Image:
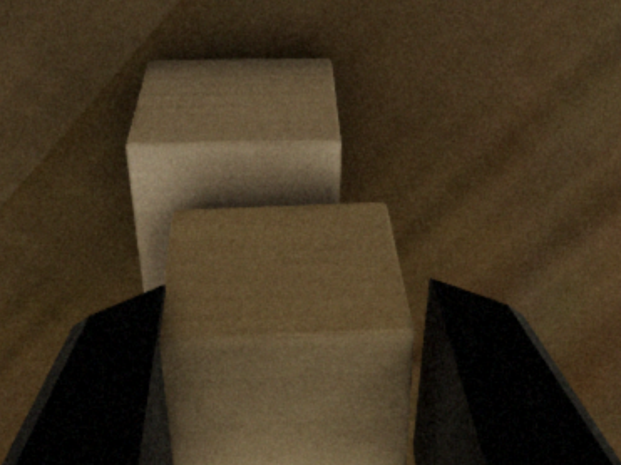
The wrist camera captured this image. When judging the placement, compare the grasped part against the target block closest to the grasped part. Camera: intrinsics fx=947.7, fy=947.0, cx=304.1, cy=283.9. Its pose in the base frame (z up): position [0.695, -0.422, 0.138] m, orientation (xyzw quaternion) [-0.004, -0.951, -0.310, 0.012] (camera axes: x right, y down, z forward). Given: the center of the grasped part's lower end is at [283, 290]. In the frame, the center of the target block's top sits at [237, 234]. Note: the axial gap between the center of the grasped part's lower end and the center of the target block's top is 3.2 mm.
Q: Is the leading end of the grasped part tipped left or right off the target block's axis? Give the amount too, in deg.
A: 0.9° left
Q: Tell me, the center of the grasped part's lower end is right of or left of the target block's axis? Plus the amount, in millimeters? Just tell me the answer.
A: 6.4 mm right
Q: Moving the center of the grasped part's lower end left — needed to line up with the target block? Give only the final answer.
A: yes
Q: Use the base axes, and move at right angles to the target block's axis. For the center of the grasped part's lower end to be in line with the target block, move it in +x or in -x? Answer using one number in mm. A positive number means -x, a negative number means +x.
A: -6.1
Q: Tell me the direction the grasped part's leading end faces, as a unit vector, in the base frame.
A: [0.02, 0.01, -1.00]
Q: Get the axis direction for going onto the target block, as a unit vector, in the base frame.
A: [0.00, 0.00, -1.00]
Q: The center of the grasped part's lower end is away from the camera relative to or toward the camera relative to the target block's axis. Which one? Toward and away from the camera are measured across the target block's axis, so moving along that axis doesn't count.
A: away
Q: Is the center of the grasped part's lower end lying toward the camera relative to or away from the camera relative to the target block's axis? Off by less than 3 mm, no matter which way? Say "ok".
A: away
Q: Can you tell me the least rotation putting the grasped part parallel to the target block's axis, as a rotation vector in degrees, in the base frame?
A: [-1, 1, 0]
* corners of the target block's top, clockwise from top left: [123, 144], [342, 141], [338, 313], [145, 316]
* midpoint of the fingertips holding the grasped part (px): [285, 367]
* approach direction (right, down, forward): [-0.02, -0.59, 0.81]
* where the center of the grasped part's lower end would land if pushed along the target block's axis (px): [283, 277]
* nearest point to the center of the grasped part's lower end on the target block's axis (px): [237, 247]
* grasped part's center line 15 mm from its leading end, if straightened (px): [284, 361]
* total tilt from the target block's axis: 1.3°
